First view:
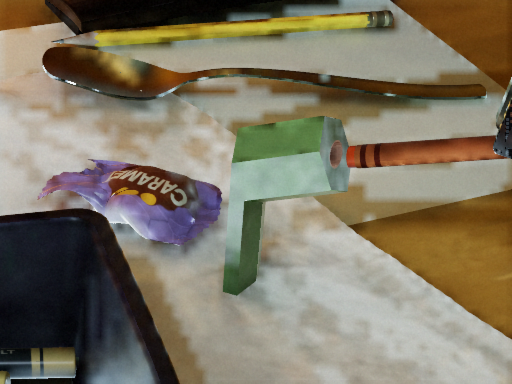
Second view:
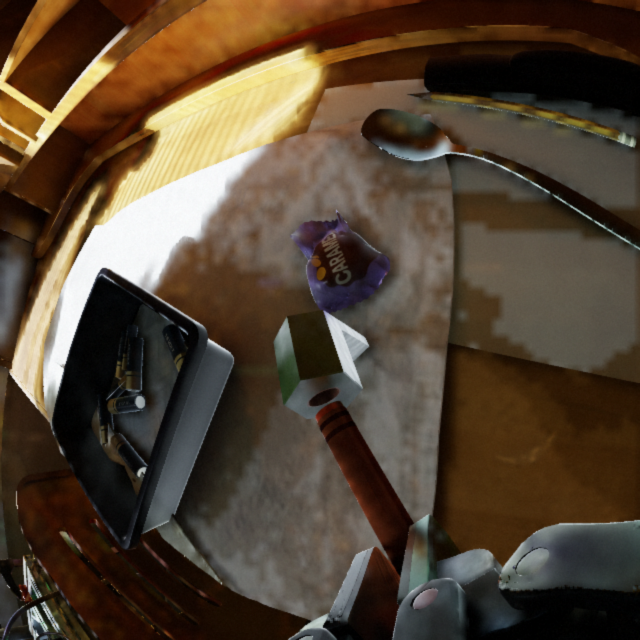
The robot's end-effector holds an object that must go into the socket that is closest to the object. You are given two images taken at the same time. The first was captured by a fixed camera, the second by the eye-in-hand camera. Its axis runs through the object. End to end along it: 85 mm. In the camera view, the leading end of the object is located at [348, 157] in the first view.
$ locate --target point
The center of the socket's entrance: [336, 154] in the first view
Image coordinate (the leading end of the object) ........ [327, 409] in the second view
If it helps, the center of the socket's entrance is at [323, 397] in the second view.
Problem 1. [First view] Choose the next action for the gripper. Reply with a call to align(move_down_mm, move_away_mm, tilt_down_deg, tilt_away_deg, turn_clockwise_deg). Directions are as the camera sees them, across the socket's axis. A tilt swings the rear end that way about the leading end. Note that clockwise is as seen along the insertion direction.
align(-1.6, -0.3, -3, -12, 0)
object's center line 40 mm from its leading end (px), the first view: [462, 149]
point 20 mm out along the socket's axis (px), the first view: [389, 147]
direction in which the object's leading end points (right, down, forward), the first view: [-0.97, 0.06, 0.24]
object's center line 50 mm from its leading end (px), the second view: [395, 530]
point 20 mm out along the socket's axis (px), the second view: [336, 444]
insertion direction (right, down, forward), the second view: [-0.20, -0.65, 0.73]
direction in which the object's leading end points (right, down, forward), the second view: [-0.40, -0.63, 0.67]
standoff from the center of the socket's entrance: 4 mm
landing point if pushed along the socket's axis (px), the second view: [325, 399]
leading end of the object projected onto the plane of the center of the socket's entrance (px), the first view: [337, 158]
